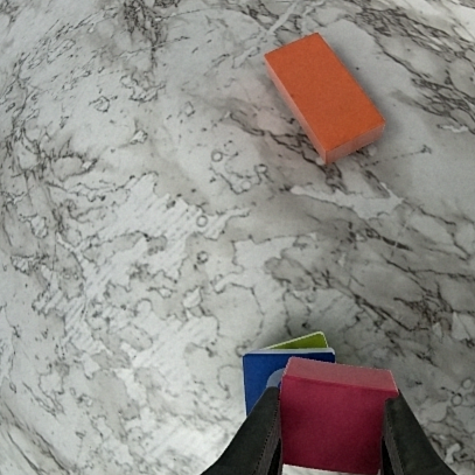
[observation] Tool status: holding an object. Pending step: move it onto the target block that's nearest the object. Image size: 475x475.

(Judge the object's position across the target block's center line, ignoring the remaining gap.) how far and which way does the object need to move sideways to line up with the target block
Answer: 13.6 mm left
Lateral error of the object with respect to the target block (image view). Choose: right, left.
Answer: Right
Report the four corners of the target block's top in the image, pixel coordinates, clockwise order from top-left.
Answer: (241, 353), (335, 351), (340, 438), (247, 439)
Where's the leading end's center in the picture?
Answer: (333, 405)
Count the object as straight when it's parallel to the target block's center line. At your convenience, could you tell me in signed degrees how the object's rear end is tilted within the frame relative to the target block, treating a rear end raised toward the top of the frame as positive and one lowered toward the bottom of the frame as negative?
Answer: -13°
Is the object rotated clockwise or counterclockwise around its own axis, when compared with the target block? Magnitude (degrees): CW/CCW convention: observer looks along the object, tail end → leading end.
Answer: Clockwise, 12°
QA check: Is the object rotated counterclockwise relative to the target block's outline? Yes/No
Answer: No
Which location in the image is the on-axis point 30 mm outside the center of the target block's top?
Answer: (279, 426)
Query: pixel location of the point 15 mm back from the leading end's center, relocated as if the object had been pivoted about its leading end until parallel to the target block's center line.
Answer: (334, 419)
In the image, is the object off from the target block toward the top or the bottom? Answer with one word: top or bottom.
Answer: bottom
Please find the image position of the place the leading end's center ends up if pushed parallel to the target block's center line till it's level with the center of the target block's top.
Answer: (333, 401)
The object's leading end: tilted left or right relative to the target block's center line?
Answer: Right
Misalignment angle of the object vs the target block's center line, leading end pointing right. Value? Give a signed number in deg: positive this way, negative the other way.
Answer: 2
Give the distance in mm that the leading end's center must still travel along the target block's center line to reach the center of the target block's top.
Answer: 5.1 mm
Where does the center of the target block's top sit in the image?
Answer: (290, 398)
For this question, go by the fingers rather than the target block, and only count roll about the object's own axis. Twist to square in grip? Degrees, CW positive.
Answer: -10°
